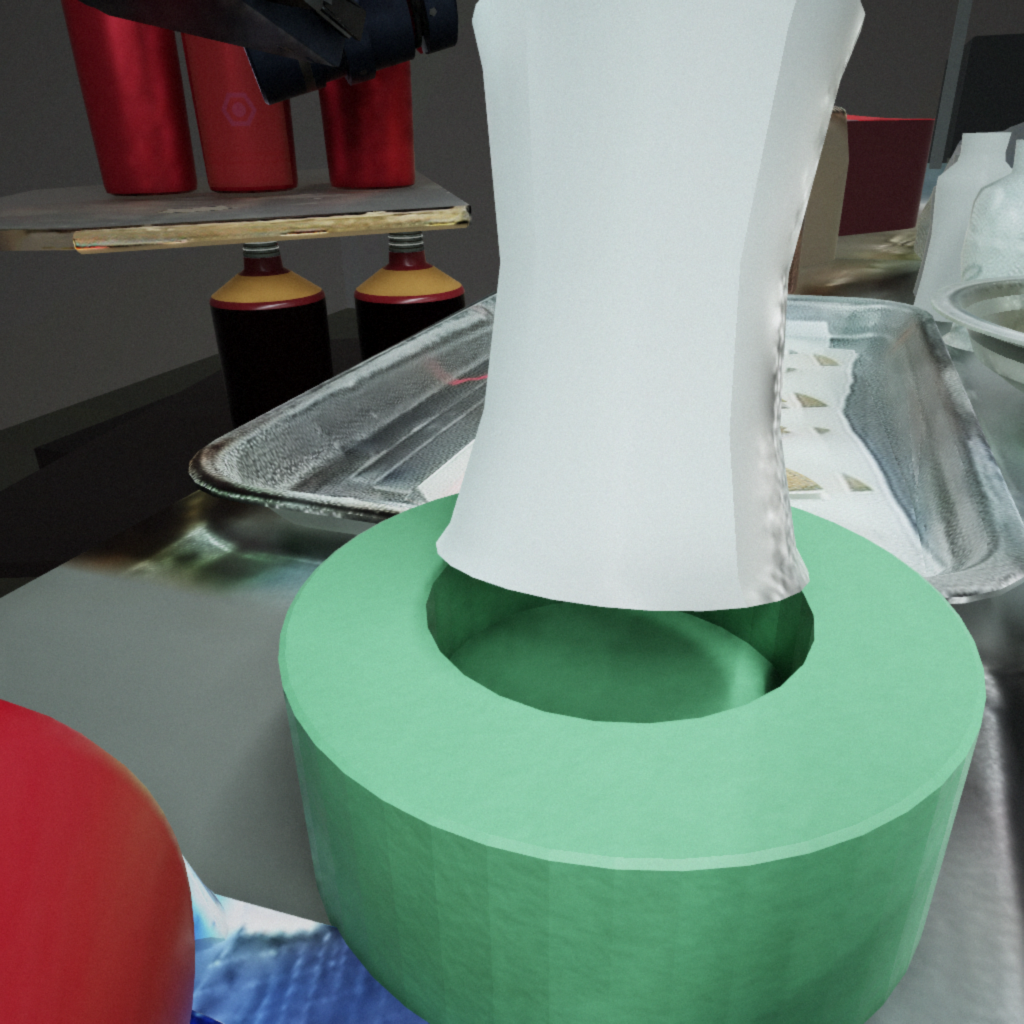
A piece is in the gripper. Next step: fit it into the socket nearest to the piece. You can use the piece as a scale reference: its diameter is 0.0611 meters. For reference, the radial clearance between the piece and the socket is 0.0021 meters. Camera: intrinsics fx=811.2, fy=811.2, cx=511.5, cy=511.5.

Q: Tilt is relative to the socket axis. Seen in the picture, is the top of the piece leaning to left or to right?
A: right
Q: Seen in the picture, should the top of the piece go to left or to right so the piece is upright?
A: left
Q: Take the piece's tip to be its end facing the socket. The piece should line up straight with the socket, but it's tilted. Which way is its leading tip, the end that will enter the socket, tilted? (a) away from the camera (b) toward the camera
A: b
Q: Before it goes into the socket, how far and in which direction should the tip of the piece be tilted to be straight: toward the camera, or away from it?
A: 13° away from the camera
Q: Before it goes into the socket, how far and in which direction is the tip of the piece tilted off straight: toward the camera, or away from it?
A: 13° toward the camera
